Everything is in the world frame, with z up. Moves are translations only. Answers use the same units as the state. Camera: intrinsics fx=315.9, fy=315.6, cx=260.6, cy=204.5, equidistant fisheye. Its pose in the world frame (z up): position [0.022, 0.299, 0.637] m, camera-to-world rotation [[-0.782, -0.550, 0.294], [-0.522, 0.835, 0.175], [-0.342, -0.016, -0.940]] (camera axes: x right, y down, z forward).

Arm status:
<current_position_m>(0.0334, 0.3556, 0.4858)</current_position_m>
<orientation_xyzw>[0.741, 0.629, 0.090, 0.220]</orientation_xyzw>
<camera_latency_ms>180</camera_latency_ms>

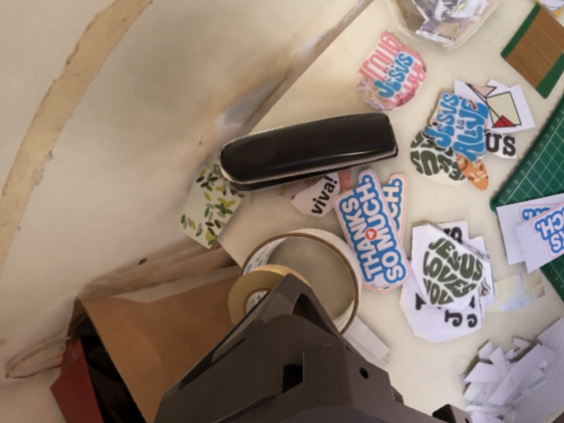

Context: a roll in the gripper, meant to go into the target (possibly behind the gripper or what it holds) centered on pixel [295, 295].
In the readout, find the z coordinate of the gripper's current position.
0.4858 m
